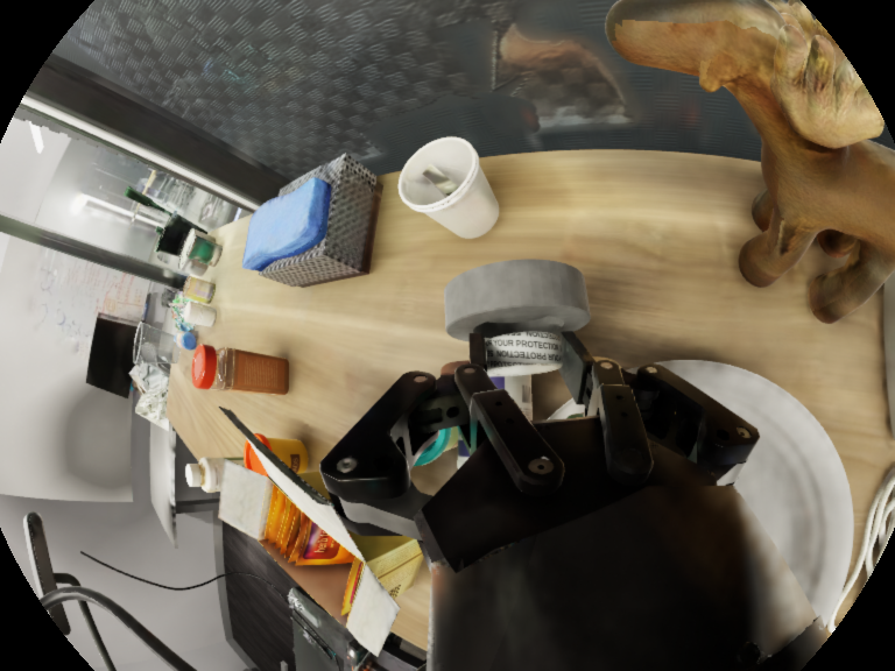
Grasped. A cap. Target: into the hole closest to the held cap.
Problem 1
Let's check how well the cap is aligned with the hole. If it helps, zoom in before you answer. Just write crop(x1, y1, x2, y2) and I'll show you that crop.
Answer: crop(450, 280, 630, 460)
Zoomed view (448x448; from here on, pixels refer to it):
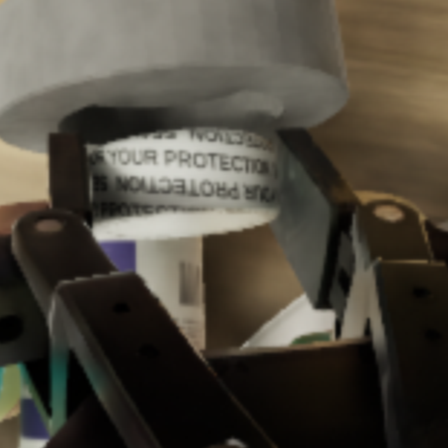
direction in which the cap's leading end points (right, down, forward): [-0.03, -0.97, 0.25]
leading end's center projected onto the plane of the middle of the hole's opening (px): (175, 126)
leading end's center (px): (177, 151)
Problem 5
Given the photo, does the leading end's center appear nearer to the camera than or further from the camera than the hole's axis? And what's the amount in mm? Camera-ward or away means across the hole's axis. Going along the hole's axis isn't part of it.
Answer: Unclear from this view: somewhere between 3.0 mm nearer and 8.0 mm further. A closer look or another angle would help.
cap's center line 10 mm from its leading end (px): (181, 199)
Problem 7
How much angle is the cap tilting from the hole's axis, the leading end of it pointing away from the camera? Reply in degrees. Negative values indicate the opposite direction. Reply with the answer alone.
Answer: 1
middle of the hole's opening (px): (170, 121)
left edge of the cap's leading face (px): (83, 159)
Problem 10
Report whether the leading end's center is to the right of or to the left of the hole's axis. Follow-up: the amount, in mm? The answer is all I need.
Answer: 0.9 mm right
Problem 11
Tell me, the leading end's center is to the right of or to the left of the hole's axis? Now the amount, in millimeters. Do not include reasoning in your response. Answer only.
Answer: 0.9 mm right
